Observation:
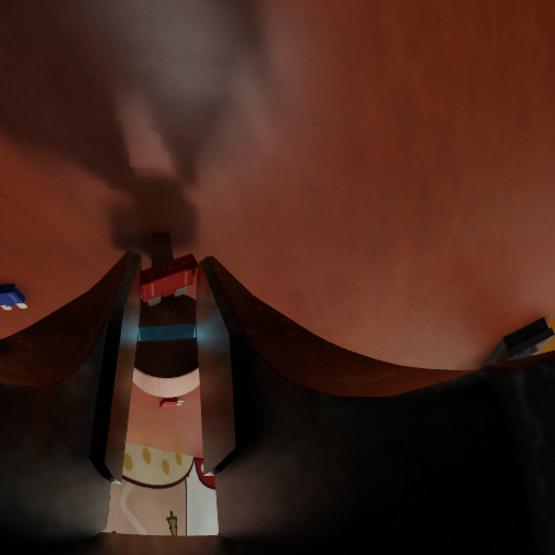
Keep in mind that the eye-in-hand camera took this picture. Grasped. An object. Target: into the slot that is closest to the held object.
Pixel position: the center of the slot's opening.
(166, 332)
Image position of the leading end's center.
(167, 299)
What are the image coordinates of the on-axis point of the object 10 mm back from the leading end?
(167, 284)
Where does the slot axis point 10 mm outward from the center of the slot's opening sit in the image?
(166, 319)
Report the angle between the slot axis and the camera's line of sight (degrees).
25
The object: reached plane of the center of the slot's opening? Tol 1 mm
yes
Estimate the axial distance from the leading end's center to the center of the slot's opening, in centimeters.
0.0
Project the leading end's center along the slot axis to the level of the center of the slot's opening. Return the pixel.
(167, 299)
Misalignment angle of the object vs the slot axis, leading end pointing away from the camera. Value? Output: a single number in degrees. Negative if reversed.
1
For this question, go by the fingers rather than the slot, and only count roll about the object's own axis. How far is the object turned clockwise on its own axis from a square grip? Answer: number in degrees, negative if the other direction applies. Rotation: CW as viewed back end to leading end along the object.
-24
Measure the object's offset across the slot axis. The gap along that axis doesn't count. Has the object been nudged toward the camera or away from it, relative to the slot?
Away from it
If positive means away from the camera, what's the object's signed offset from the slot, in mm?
+13 mm
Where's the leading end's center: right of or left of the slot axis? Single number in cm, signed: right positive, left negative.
0.0
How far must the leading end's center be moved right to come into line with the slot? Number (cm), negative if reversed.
0.0
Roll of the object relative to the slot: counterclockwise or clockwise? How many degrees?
20° counterclockwise
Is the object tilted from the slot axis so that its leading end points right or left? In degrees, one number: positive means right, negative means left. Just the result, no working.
-1
